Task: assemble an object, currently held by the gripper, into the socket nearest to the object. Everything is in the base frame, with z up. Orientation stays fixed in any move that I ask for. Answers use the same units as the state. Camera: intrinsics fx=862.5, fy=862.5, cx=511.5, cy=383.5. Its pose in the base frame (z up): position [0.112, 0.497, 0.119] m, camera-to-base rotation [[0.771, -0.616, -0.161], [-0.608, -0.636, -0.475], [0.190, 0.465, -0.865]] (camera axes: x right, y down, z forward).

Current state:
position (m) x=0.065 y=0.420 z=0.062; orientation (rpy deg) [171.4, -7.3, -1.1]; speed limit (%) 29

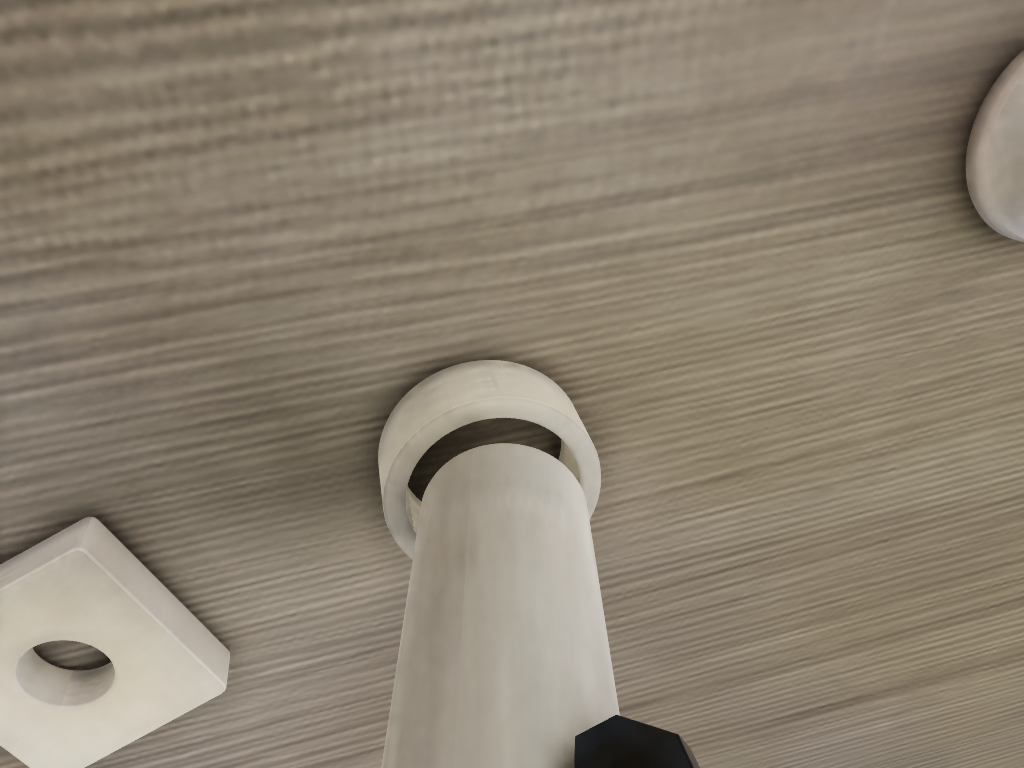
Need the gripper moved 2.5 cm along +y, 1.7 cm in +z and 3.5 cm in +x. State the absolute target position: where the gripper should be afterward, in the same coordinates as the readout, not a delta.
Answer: x=0.100 y=0.445 z=0.079

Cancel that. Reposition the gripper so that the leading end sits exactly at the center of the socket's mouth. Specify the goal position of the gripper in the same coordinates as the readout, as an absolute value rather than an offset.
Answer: x=0.064 y=0.419 z=0.055
